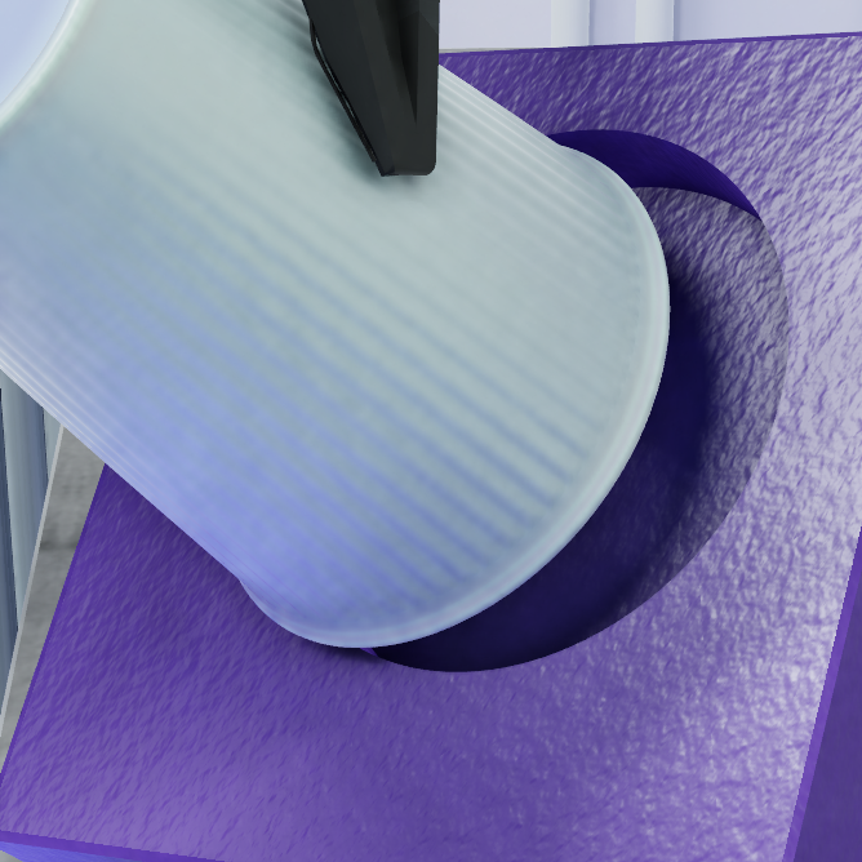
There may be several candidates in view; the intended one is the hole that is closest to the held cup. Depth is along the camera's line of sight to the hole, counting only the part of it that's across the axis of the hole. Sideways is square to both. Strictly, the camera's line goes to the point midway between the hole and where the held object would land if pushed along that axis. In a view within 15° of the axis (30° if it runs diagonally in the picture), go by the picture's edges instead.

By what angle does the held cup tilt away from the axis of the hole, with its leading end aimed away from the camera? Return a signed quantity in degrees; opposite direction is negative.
-6.0
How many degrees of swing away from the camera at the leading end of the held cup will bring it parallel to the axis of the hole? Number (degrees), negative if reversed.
+6.0
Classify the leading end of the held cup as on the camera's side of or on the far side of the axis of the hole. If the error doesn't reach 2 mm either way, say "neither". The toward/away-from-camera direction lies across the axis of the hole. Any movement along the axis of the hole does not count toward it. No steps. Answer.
Far side
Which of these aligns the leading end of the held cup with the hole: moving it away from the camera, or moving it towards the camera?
Towards
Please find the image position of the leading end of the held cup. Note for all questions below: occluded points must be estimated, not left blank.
(438, 391)
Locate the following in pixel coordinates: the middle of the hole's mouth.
(517, 390)
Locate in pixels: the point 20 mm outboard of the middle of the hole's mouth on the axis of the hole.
(450, 330)
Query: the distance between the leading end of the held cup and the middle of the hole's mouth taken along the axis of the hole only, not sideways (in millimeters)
6.1 mm
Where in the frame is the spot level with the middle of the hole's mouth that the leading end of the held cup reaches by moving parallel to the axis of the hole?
(459, 409)
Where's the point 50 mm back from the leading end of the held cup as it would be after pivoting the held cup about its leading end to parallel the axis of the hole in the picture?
(254, 232)
